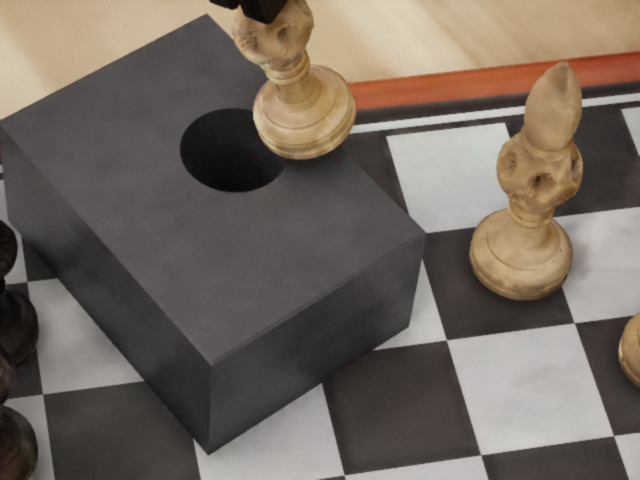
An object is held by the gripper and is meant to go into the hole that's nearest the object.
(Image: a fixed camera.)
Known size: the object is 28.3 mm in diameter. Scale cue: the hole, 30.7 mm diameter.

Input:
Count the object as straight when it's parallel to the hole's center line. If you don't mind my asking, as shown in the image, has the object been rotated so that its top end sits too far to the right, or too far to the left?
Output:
Its top end sits 15° too far to the left.
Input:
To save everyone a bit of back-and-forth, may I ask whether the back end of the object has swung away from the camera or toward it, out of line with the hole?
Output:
Toward
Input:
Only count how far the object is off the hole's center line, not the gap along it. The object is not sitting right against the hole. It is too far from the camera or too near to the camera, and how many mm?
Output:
Too far from the camera, by 5.8 mm.
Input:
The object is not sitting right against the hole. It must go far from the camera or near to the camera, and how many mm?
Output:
Near to the camera, by 5.8 mm.
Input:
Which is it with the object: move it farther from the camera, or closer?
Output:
Move it closer to the camera, 5.8 mm.
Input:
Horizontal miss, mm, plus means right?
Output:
19.8 mm
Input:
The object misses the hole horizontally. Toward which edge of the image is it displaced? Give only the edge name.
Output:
right
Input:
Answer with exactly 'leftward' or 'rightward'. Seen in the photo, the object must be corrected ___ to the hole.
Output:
leftward
